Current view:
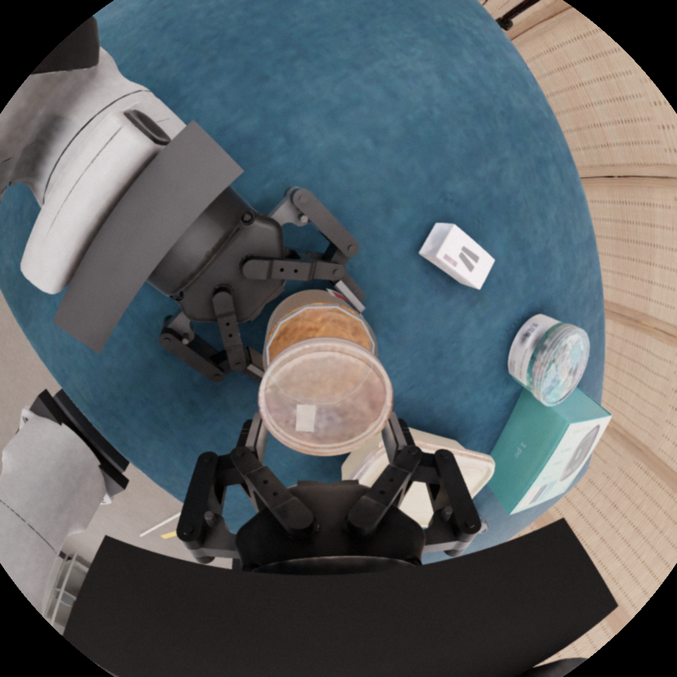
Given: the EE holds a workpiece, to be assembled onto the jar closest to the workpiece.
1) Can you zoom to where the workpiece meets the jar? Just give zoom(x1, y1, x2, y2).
zoom(190, 290, 420, 520)
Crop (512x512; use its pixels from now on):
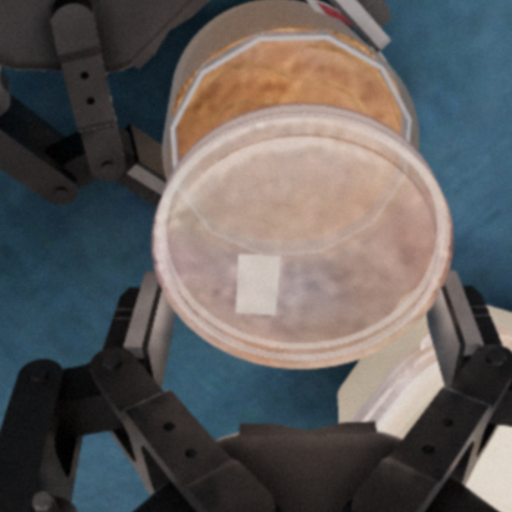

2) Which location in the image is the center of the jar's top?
[293, 153]

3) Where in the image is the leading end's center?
[302, 239]

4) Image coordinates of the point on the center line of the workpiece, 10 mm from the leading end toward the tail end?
[303, 258]

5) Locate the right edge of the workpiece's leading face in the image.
[444, 208]

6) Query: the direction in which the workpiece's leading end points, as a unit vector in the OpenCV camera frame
[-0.06, -0.35, 0.93]

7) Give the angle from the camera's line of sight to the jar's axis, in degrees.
25.3°

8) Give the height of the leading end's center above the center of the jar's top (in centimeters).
2.4 cm

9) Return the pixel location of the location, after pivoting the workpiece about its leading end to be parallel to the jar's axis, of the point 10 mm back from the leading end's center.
[306, 257]

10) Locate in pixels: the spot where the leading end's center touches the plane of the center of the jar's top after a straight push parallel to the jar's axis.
[293, 201]

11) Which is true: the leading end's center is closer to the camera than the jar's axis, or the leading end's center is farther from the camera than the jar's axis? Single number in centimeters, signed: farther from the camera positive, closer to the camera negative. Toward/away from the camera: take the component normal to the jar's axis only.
1.7

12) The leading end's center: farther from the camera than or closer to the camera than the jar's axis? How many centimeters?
farther, 1.7 cm

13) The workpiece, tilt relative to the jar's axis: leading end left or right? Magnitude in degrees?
right, 6.0°

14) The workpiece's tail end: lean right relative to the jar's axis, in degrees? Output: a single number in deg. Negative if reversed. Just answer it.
-6.0

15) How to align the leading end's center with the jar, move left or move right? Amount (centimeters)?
right, 0.4 cm

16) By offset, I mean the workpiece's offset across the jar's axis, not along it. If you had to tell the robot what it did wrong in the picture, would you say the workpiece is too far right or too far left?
I'd say it's too far left.
